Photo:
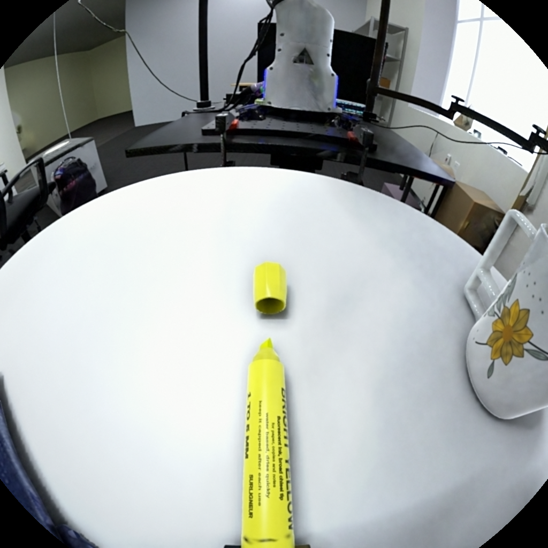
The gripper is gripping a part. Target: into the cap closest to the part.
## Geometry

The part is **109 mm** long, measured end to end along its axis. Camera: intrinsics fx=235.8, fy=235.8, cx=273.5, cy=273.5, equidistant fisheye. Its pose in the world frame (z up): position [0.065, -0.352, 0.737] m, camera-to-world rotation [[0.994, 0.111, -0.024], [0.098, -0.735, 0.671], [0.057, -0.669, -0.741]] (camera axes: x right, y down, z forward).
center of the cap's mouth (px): [270, 306]
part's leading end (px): [267, 339]
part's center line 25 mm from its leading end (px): [267, 385]
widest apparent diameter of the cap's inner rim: 28 px
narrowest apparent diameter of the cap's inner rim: 16 px
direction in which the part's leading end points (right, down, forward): [-0.02, -0.63, 0.78]
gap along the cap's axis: 16.8 mm
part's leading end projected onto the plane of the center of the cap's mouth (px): [266, 310]
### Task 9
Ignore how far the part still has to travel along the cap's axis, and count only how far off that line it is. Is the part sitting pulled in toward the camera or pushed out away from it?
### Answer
Pushed out away from the camera, 4.4 mm.
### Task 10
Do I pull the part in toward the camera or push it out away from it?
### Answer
Pull it in toward the camera, 4.4 mm.
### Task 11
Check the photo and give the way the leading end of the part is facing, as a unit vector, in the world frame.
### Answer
[-0.11, 0.98, -0.15]
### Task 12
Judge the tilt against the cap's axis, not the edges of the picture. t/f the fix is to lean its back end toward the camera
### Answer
false
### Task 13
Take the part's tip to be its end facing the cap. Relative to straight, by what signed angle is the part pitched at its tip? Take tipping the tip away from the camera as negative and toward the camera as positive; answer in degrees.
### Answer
-9°
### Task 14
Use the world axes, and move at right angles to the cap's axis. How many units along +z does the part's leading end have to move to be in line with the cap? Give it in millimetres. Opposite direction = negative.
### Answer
4.5
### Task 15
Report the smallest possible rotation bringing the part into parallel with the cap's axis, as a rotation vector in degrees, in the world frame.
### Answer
[9, 1, 1]
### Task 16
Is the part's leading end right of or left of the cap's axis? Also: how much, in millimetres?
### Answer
1.8 mm left
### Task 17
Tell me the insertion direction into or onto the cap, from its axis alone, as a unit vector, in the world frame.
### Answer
[-0.12, 0.99, 0.00]
